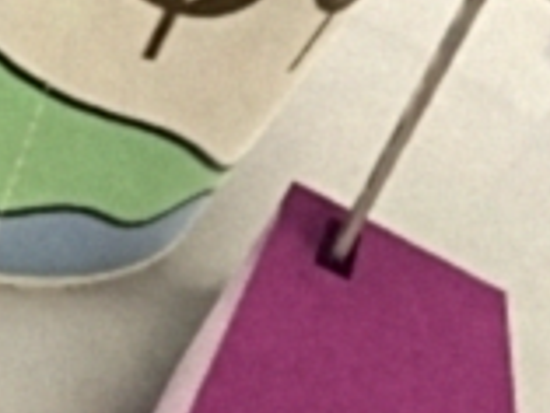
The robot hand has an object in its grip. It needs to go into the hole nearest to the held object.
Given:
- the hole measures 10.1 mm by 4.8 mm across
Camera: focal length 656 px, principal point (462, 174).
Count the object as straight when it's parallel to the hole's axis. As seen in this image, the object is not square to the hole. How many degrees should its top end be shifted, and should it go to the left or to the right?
5.2 degrees, to the right

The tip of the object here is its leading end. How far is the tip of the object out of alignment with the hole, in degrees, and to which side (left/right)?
5.2 degrees, right

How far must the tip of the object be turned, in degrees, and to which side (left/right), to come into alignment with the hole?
5.2 degrees, left

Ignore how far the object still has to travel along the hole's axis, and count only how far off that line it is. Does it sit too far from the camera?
No.

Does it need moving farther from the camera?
Yes.

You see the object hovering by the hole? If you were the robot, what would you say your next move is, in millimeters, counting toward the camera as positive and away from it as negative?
-3.0 mm

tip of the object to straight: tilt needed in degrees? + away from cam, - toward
-3.1°

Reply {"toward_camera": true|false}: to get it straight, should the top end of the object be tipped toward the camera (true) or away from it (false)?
{"toward_camera": false}

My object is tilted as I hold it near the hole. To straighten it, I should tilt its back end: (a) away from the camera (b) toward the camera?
a
